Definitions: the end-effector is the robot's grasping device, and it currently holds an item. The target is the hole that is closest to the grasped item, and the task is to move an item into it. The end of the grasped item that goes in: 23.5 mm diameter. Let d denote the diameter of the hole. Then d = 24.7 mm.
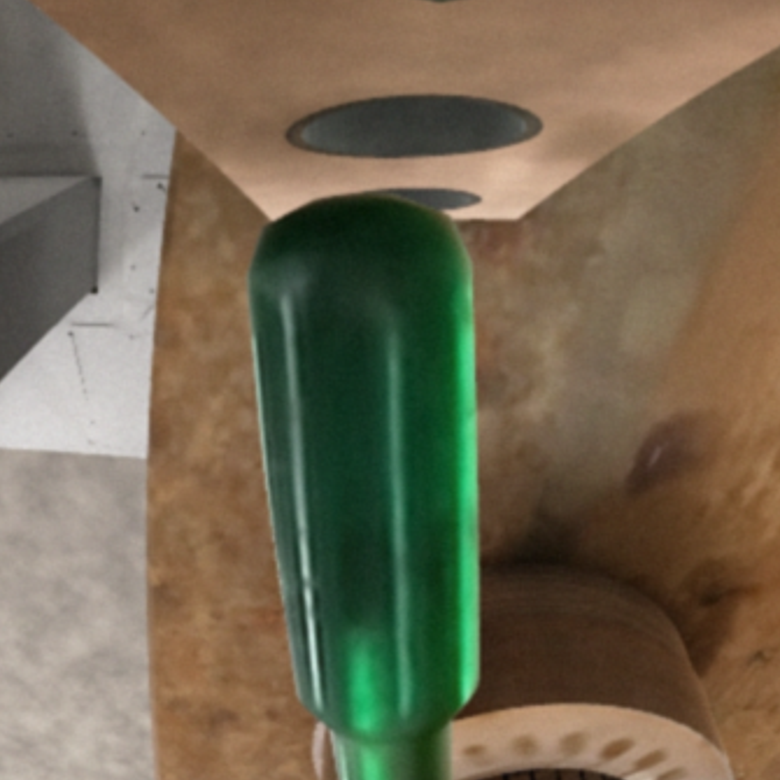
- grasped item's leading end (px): (354, 196)
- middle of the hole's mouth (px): (414, 130)
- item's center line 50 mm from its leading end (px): (381, 628)
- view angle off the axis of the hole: 75 deg
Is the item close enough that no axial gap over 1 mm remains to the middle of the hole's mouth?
no
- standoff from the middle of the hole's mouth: 9 mm
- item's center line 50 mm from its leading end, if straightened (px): (380, 631)
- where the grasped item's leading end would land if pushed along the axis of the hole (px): (350, 121)
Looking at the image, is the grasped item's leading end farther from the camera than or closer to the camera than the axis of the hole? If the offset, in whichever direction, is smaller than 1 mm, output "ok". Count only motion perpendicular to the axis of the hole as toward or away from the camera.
closer
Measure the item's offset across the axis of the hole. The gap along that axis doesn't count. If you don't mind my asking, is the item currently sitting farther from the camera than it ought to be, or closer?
closer
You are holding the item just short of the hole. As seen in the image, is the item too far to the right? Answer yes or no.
No
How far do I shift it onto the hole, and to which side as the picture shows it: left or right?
7 mm to the right
